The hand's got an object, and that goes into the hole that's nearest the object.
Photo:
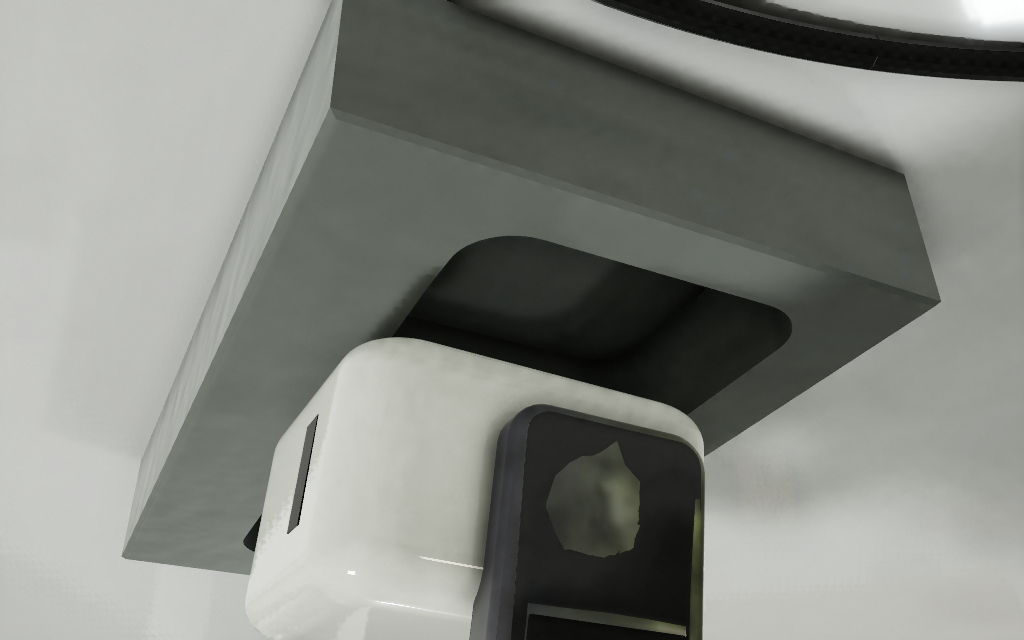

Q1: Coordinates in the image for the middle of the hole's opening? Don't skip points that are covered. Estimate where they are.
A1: (564, 364)

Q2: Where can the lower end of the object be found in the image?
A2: (480, 419)

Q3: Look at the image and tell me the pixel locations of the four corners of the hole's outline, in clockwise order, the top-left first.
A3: (476, 220), (818, 319), (623, 460), (342, 403)

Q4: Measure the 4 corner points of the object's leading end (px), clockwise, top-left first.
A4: (374, 314), (710, 405), (552, 491), (283, 431)

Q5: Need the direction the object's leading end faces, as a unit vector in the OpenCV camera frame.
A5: [0.08, -0.89, 0.45]

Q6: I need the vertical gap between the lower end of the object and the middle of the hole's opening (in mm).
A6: 7.5 mm

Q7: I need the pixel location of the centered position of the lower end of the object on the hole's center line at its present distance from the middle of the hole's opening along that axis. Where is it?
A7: (567, 415)

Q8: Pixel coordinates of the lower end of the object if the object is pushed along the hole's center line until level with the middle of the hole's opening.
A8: (480, 369)

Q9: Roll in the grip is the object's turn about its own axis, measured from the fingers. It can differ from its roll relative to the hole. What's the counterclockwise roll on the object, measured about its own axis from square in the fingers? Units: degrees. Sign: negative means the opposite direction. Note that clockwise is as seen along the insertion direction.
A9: -4

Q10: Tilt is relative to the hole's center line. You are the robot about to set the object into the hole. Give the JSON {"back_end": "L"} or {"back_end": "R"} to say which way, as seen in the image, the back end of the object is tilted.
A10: {"back_end": "L"}

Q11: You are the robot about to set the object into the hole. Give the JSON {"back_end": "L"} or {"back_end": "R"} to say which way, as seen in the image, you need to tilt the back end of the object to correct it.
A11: {"back_end": "R"}

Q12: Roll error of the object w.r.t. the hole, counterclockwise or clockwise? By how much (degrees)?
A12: Counterclockwise, 1 degree

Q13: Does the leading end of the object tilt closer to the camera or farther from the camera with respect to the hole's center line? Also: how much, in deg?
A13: Closer, 5 degrees

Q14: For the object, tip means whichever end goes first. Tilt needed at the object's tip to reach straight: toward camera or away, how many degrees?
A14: Away, 5°
